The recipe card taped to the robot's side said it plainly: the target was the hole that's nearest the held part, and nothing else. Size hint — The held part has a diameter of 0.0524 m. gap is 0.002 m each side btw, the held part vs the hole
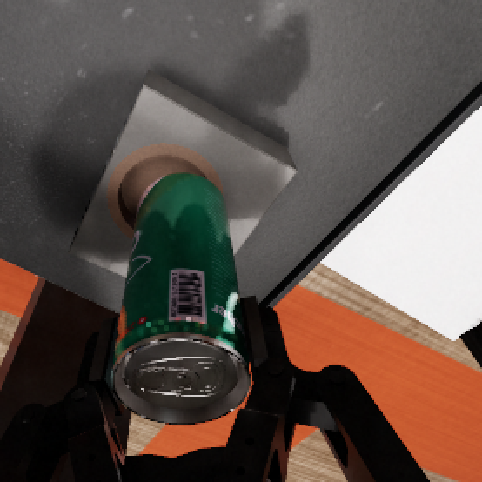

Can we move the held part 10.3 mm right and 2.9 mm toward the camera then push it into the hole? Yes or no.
No. That move goes the wrong way. Move the held part 10.3 mm left and 2.9 mm toward the camera. Then slide it straight in.
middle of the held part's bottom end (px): (182, 207)
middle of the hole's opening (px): (165, 201)
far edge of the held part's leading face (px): (180, 240)
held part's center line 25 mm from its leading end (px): (181, 230)
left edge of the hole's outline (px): (117, 199)
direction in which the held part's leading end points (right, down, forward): [0.03, -0.65, 0.76]
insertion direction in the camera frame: [0.03, -0.63, 0.78]
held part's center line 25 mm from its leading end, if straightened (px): (181, 229)
